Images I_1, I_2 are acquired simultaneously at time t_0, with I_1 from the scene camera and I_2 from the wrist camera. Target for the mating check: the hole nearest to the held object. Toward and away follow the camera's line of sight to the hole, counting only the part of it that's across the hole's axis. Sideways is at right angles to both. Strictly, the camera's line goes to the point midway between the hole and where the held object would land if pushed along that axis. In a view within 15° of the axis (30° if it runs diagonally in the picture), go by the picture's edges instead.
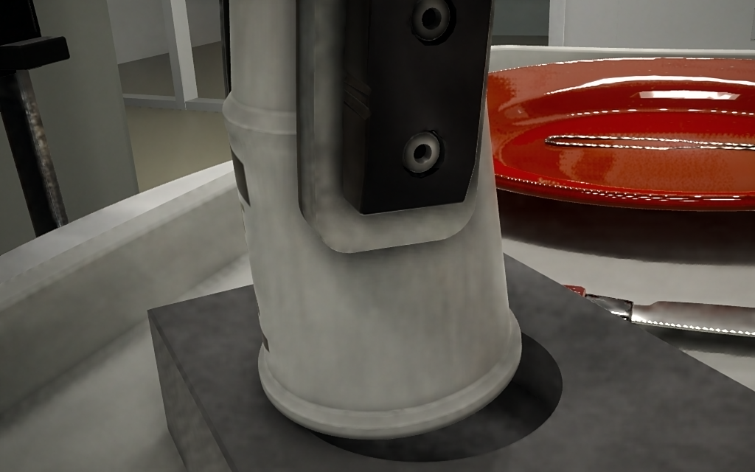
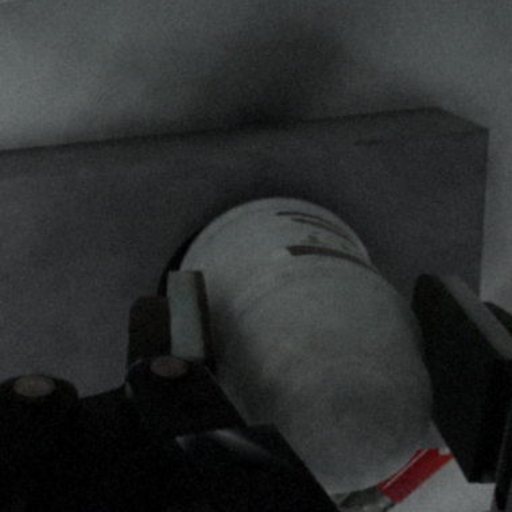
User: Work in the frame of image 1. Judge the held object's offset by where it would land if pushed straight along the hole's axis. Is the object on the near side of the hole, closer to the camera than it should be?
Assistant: No
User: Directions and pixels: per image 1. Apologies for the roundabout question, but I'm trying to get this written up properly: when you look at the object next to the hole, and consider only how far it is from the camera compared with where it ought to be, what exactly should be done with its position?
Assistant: Move it closer to the camera
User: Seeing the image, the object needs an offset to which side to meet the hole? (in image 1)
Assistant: The right
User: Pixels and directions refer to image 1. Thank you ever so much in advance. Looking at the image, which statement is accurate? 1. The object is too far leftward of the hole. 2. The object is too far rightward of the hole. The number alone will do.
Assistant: 1
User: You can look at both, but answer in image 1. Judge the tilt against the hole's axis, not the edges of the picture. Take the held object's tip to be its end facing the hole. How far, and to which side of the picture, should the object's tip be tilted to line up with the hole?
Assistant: 4° to the left
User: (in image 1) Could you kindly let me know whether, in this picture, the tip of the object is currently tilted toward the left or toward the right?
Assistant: The tip is tilted toward the right.
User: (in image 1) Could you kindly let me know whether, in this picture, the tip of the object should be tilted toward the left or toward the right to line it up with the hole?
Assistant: The tip should be tilted toward the left.
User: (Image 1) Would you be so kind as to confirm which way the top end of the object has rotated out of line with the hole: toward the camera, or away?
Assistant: Toward
